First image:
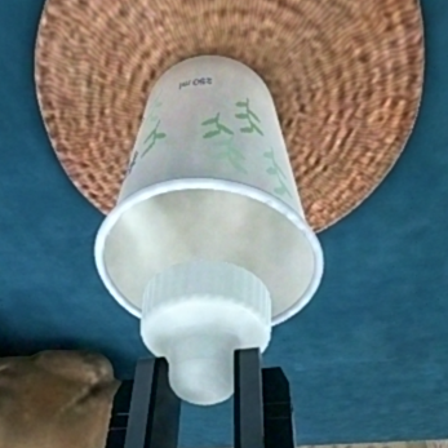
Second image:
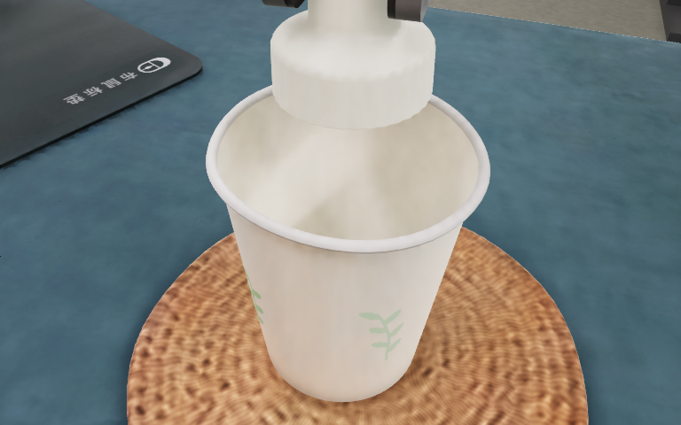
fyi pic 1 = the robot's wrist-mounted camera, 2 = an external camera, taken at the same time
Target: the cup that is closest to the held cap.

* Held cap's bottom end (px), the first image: x=207, y=303
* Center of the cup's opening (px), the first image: x=211, y=273
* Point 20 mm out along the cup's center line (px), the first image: x=210, y=323
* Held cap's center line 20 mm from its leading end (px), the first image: x=204, y=358
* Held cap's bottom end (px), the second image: x=352, y=87
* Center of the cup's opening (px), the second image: x=350, y=143
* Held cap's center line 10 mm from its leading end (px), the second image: x=352, y=48
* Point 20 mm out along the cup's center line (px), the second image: x=352, y=72
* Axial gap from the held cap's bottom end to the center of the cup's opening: 14.4 mm
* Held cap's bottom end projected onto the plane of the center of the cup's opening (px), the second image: x=350, y=135
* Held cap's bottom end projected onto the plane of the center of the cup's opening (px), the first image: x=207, y=267
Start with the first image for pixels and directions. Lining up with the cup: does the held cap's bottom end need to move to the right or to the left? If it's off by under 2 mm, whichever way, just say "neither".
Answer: neither
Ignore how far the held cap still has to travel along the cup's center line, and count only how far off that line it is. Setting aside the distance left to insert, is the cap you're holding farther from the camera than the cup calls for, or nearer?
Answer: Nearer
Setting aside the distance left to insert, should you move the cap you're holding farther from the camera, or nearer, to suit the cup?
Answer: Farther
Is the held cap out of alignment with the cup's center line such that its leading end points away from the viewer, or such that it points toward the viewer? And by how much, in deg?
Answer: 1° away
